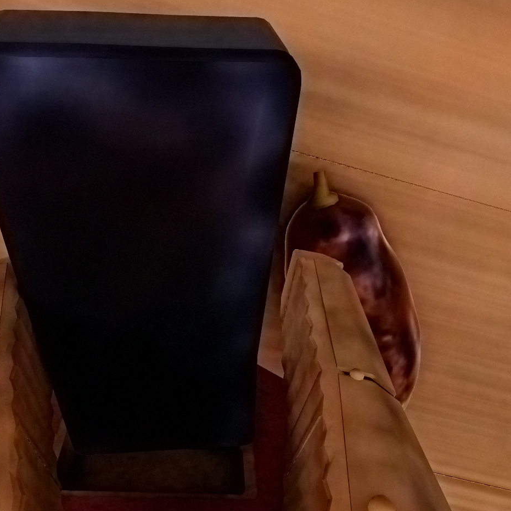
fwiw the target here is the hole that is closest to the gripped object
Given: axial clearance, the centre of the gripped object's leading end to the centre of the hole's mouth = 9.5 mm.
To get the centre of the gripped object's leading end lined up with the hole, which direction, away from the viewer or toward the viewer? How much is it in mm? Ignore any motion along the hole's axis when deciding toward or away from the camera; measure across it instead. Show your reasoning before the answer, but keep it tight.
Leading end at (164,413), hole at (151,448)
Gap along the axis ≈ 9.5 mm
Pushed straight in, it lands at (165,432)
Its miss has a component of 14.1 px away from the viewer
Scale that way ≈ 2.31 px/mm
Offset = 14.1 / 2.31 = 6.1 mm
Answer: toward, 6.1 mm

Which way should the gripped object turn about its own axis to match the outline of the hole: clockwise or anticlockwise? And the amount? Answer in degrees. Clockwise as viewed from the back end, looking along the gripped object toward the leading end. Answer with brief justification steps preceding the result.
Across its leading end, its midline runs from (82,418) to (245,408)
Matched to the hole, that would run from (83,411) to (246,415)
So it's rolled about 6° anticlockwise
Answer: clockwise, 6°

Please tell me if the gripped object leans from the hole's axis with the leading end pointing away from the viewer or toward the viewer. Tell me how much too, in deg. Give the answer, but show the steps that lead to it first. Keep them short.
If it were straight, the gripped object would be seen about 43° from end-on
It's seen about 34° from end-on
Its back end leans 43 - 34 = 9° toward the viewer, so its leading end points away from the viewer
Answer: away, 9°

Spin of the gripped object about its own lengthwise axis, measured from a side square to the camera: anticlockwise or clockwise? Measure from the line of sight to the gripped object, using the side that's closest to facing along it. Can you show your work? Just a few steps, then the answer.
Across its leading end, its midline runs from (82,418) to (245,408)
Square to the camera, that would run from (82,421) to (245,405)
So it's rolled about 2° clockwise
Answer: clockwise

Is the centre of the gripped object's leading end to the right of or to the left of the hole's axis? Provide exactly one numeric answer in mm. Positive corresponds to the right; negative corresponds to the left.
5.4

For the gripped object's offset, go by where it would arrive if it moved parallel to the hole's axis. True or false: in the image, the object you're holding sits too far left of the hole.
False

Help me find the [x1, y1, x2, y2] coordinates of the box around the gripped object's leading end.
[77, 374, 252, 458]

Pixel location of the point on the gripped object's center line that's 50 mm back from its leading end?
(156,311)

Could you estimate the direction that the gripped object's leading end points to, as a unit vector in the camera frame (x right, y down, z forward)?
[0.02, 0.77, 0.63]

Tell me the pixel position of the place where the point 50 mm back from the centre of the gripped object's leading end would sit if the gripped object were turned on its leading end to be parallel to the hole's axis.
(156,293)
